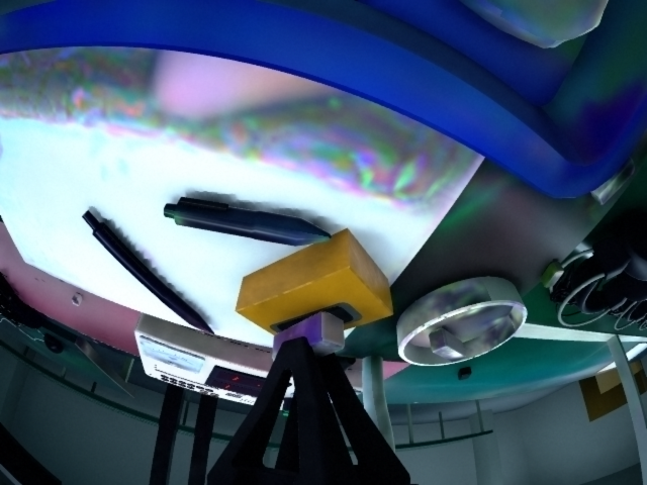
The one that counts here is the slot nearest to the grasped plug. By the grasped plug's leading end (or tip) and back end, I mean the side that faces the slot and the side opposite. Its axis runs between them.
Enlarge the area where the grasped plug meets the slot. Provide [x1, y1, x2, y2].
[210, 240, 360, 390]
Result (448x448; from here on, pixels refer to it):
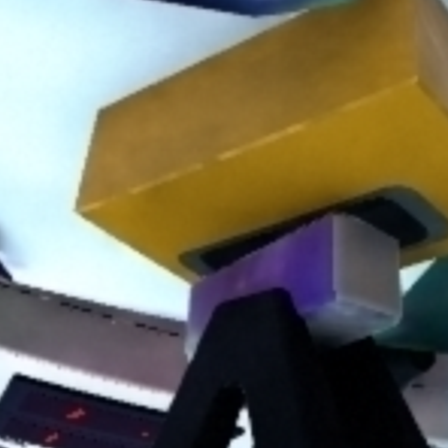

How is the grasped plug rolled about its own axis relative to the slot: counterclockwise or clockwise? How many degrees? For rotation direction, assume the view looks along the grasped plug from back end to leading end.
Counterclockwise, 11°

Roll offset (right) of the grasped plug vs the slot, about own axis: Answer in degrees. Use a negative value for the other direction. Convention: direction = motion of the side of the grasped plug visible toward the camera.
-11

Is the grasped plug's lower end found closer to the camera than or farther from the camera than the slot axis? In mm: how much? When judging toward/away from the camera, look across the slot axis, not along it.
Closer, 0.5 mm

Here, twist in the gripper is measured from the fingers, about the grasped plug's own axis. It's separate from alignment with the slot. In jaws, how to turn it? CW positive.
+7°

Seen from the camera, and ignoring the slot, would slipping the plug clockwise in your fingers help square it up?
Yes

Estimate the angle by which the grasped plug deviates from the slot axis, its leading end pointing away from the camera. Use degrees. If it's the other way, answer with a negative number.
-1

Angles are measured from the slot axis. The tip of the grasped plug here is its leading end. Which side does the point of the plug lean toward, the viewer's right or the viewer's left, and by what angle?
The viewer's left, 3°
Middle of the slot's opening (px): x=310, y=248
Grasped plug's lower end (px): x=288, y=257
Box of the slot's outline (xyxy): [192, 193, 436, 291]
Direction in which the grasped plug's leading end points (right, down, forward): [-0.03, -0.72, 0.69]
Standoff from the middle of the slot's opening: 2.3 mm
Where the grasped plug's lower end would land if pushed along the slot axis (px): x=288, y=245
